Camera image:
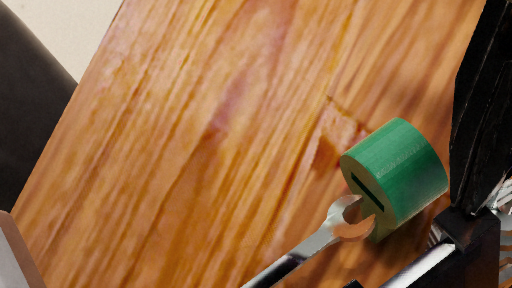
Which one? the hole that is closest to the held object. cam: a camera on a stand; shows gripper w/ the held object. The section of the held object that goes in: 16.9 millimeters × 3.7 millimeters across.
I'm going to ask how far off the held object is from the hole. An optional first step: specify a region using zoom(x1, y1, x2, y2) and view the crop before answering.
zoom(250, 108, 430, 288)
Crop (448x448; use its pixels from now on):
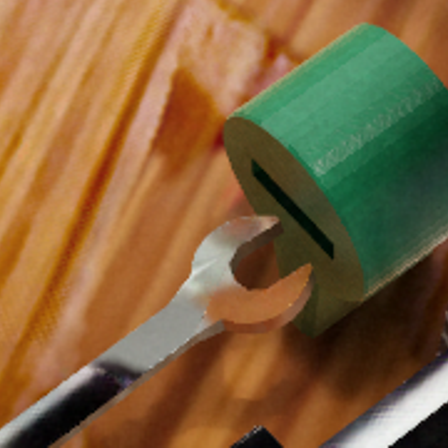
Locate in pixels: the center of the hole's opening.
(292, 209)
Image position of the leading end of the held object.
(297, 243)
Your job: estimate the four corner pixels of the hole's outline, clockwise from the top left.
(251, 157), (334, 244), (334, 261), (252, 175)
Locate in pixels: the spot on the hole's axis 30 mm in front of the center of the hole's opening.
(126, 328)
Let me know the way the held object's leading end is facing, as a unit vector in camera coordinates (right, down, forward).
[0.81, -0.58, 0.11]
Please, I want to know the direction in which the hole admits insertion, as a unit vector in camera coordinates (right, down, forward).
[0.79, -0.55, 0.27]
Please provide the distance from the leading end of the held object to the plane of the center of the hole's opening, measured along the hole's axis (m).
0.001 m
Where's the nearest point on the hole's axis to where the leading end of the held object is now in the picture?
(284, 215)
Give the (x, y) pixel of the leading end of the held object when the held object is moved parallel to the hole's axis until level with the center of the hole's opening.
(305, 237)
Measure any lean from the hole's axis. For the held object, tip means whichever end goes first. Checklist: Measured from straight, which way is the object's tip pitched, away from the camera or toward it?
The tip is pitched 9° toward the camera.
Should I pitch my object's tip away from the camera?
Yes.
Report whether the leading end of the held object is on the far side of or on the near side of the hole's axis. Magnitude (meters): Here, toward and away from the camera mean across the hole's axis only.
far side, 0.003 m
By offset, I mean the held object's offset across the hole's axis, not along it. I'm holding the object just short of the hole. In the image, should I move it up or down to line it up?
up
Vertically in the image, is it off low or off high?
Low
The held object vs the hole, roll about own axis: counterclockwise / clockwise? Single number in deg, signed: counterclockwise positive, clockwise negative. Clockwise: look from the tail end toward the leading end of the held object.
3
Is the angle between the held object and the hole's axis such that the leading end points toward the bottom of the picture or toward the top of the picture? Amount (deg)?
0°
